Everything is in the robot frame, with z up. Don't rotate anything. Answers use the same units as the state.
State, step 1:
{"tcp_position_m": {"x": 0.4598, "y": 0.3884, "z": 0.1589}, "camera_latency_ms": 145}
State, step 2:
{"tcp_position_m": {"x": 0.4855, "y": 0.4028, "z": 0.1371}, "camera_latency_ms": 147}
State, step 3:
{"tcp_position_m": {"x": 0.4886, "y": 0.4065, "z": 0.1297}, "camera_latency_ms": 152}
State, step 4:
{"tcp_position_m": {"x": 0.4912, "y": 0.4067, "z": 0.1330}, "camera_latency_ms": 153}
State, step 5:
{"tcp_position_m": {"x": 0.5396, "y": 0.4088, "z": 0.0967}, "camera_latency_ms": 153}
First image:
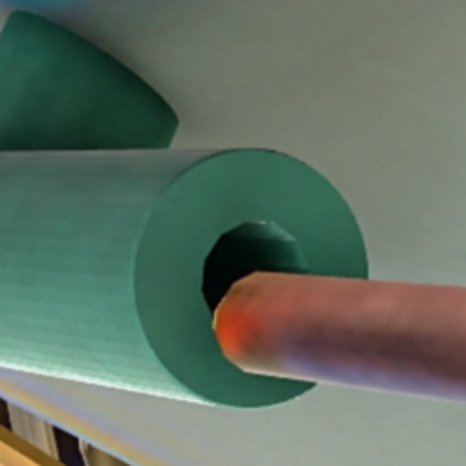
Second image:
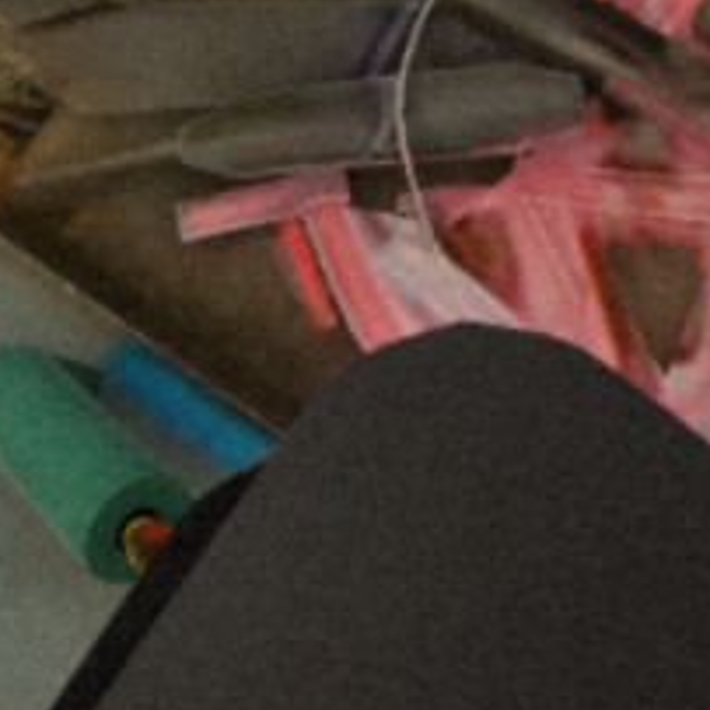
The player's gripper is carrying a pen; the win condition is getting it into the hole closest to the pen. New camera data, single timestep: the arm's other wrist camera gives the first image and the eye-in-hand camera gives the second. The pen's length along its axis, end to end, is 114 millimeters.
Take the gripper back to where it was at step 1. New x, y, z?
{"x": 0.4598, "y": 0.3884, "z": 0.1589}
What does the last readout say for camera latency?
153 ms
